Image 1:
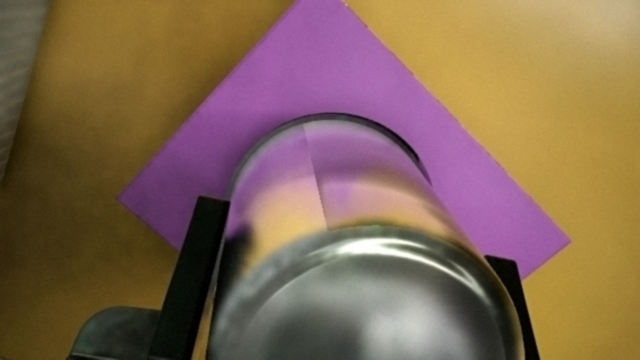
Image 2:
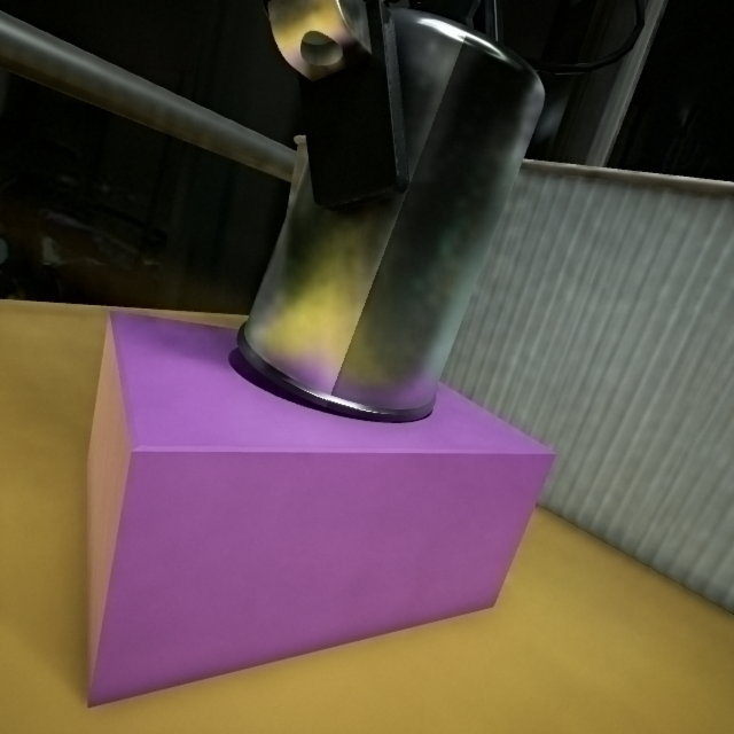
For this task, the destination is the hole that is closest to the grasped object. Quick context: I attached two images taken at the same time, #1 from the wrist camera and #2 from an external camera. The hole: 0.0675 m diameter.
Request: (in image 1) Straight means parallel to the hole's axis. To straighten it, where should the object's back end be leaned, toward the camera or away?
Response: It should be leaned away from the camera.
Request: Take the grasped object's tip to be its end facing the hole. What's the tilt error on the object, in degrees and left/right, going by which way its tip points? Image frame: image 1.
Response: 4.8° left
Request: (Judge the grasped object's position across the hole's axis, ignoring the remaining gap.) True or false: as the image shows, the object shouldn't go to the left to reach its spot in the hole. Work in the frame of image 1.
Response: True
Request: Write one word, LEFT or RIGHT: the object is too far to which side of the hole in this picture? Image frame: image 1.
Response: LEFT
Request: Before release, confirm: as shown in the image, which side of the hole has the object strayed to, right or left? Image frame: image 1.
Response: Left
